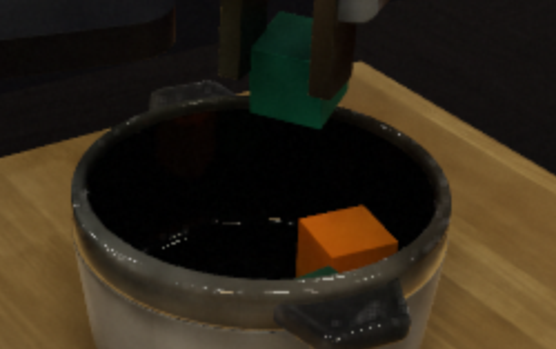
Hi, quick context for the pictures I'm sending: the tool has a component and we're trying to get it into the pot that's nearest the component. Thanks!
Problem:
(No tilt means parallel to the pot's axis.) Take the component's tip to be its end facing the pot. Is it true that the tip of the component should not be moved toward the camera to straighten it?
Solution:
No
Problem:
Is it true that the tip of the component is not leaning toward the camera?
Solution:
Yes
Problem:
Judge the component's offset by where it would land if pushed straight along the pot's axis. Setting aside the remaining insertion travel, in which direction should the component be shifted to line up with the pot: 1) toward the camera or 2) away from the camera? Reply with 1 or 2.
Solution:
1
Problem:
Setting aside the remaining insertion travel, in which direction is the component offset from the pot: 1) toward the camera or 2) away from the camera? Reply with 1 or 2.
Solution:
2
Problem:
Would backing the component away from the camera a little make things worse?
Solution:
Yes
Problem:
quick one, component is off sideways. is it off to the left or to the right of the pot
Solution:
to the right
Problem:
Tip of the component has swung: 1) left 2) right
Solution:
2
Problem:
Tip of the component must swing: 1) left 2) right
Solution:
1
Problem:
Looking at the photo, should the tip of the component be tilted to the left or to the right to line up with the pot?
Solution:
To the left.
